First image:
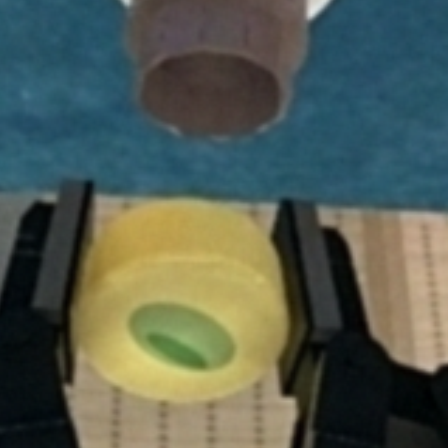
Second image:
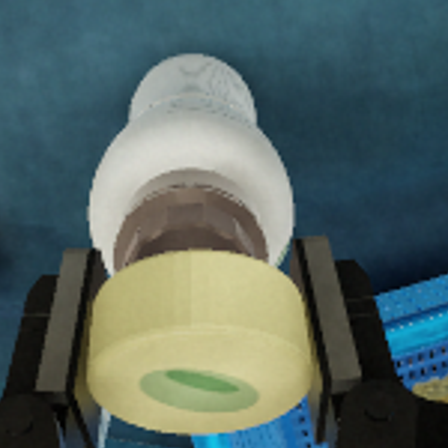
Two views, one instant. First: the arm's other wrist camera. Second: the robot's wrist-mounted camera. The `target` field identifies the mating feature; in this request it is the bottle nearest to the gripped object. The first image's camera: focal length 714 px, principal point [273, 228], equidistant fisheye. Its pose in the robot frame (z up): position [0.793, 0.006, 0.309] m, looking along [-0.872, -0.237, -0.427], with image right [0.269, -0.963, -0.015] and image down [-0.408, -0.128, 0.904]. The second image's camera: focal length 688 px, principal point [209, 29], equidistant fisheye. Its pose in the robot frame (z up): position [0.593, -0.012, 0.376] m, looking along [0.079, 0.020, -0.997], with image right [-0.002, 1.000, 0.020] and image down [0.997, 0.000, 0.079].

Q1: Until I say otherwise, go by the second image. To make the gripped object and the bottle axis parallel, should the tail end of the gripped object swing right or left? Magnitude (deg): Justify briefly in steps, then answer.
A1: Leading end at [198, 311]
10 mm back along its center line: [199, 355]
If it were straight, that would be at [198, 337]
The difference has a component of 0.9 px right
At about 5.53 px/mm, that's 0.9 / 5.53 = 0.2 mm
Its tail end leans asin(0.2 / 10) = 1° that way, so its leading end points left
=> Left, 1 degree
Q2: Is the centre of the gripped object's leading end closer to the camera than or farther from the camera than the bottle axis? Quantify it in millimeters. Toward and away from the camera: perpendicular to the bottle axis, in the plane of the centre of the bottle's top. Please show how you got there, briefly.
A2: The second image: leading end at [198, 311], bottle at [190, 285]
The first image: leading end at [182, 274], bottle at [211, 97]
Let g be the gap along the axis, d the offset away from the second image's camera, and s the offset to the right in the second image
s ≈ 1.6 mm
In the second image it looks 5.2 mm out along the axis: 0.44 g + 0.9 d - 0.01 s = 5.2
In the first image it looks 36.4 mm out along the axis: 0.81 g - 0.57 d - 0.09 s = 36.4
Solving: g = 36.6 mm, d = -12.1 mm
=> Closer, 12.1 mm
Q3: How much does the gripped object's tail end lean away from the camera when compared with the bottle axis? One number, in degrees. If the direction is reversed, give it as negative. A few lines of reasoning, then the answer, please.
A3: If it were straight, the gripped object would be seen about 28° from end-on
It's seen about 55° from end-on
Its tail end leans 55 - 28 = 27° farther from the camera, so its leading end points closer to the camera
=> 27
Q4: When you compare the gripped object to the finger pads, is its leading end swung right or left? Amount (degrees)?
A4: 0 degrees
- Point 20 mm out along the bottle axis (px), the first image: [205, 178]
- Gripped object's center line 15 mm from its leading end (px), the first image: [182, 327]
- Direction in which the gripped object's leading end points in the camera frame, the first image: [-0.10, -0.61, 0.78]
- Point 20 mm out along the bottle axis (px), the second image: [190, 323]
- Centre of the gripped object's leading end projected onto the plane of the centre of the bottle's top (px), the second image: [197, 241]
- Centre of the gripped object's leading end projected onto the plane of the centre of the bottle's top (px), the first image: [194, 125]
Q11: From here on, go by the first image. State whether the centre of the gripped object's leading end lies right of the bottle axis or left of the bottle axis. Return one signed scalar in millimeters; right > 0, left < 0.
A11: -3.3
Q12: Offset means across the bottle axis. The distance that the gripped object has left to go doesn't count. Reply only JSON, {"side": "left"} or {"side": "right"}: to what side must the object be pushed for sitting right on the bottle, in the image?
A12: {"side": "right"}
